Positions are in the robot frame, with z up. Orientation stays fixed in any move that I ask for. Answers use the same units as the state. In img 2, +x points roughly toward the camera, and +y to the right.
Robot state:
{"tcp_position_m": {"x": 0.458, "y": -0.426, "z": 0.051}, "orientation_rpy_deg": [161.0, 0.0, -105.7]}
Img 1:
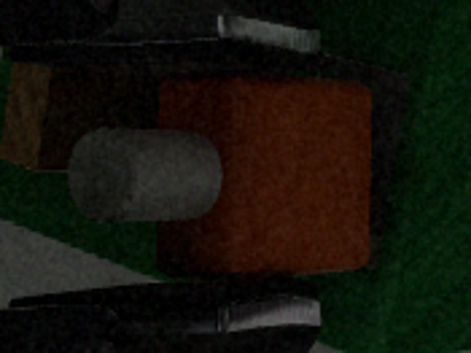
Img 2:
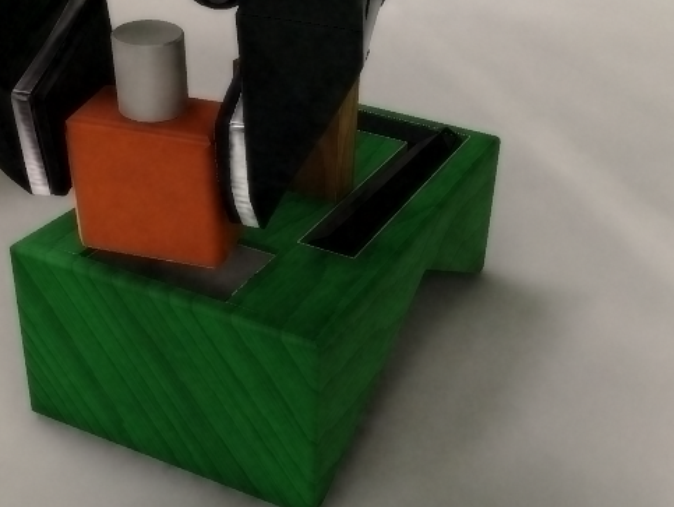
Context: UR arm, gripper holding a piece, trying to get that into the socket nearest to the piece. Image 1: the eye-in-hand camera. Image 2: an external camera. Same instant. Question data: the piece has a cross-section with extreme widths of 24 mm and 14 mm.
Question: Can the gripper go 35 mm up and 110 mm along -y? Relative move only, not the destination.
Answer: {"x": 0.000, "y": -0.110, "z": 0.035}
